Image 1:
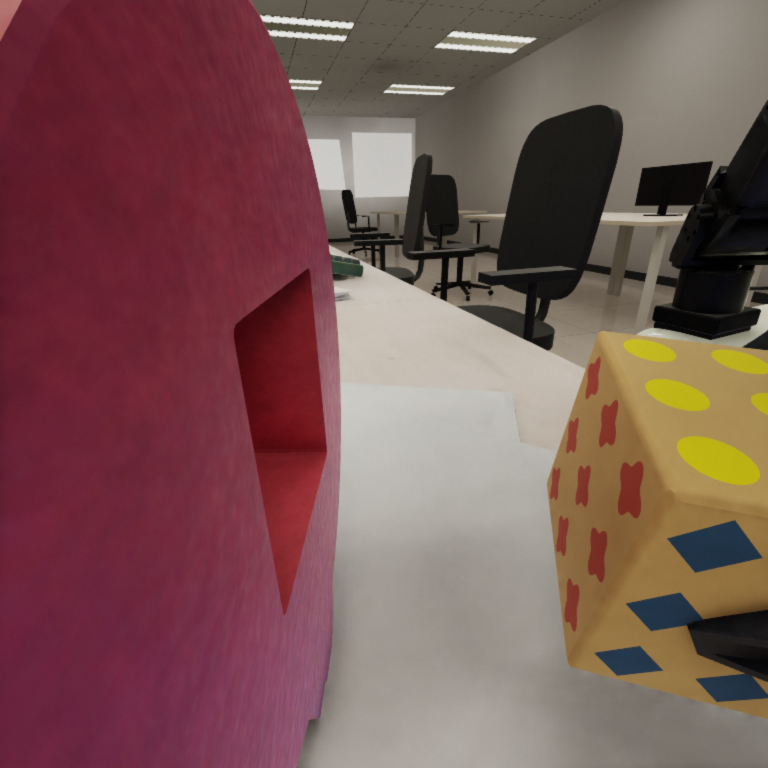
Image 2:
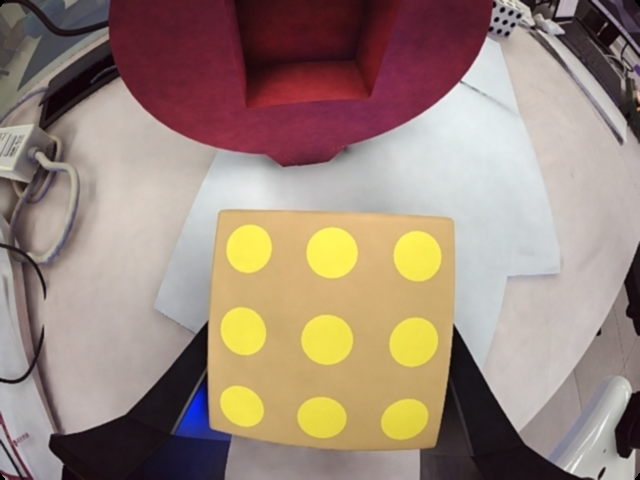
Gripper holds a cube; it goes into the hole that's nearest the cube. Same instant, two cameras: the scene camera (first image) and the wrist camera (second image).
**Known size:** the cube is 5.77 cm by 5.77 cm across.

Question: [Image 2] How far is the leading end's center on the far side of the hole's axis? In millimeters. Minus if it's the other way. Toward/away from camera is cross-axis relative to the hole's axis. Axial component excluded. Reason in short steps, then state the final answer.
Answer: Image 2: leading end at (337, 234), hole at (313, 51)
Image 1: leading end at (582, 485), hole at (298, 415)
Let g be the gap along the axis, d the offset away from image 2's camera, and s the offset to the right in image 2
s ≈ -5.8 mm
In image 2 it looks 55.4 mm out along the axis: 0.6 g + 0.8 d + 0.03 s = 55.4
In image 1 it looks 67.4 mm out along the axis: 0.97 g + 0.15 d + 0.17 s = 67.4
Solving: g = 67.6 mm, d = 18.8 mm
Answer: +18.8
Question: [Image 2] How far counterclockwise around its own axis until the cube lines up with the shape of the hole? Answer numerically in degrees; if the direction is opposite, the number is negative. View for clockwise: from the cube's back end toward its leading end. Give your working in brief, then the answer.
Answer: Across its leading end, its midline runs from (253, 231) to (423, 238)
Matched to the hole, that would run from (249, 228) to (418, 240)
So it's rolled about 9° counterclockwise
Answer: -9
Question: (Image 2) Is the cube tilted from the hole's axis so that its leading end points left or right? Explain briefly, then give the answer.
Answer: Leading end at (337, 234)
50 mm back along its center line: (328, 385)
If it were straight, that would be at (364, 385)
The difference has a component of 35.8 px left
At about 3.1 px/mm, that's 35.8 / 3.1 = 11.5 mm
Its back end leans asin(11.5 / 50) = 13° that way, so its leading end points right
Answer: Right
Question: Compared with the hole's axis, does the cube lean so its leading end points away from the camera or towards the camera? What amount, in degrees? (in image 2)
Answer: 2 degrees towards
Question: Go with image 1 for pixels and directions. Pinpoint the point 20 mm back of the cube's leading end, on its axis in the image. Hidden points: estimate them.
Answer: (673, 502)
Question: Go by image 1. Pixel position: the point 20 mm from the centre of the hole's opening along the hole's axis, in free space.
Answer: (385, 414)
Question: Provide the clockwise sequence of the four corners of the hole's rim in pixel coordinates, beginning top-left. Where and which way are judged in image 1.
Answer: (231, 326), (309, 266), (327, 452), (284, 620)
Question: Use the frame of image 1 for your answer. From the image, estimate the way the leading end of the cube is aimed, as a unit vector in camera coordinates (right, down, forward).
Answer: [-0.97, -0.15, 0.19]
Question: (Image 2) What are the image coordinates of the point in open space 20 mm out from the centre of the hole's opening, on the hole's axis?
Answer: (322, 84)
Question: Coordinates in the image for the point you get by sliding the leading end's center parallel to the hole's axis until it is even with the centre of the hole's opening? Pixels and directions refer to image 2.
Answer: (307, 86)
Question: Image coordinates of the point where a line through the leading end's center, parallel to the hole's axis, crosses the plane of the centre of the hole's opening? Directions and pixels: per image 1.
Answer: (306, 488)
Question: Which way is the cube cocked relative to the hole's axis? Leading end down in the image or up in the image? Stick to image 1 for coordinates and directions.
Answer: Up
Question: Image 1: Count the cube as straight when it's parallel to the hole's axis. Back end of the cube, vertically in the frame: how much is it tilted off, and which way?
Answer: 11°, down
